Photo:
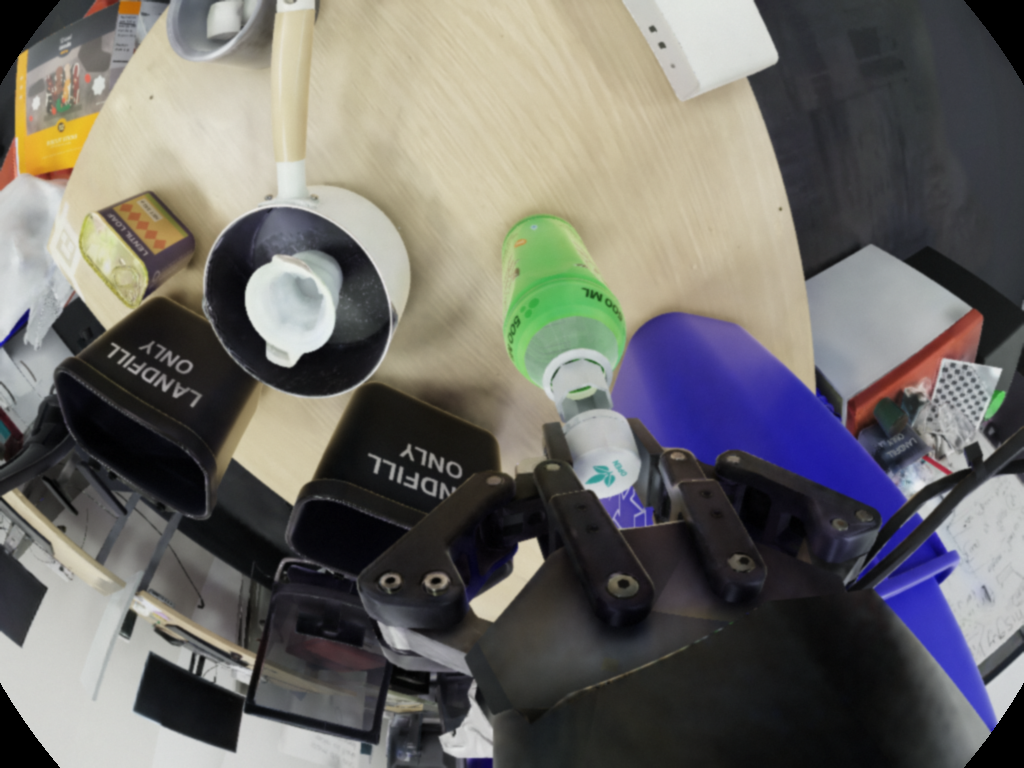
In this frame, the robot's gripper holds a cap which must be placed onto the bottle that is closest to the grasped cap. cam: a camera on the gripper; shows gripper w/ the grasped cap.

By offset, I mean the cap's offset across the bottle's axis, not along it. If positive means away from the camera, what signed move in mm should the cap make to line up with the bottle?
-6 mm

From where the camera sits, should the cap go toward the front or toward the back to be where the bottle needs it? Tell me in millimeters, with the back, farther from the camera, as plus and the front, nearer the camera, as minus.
-6 mm
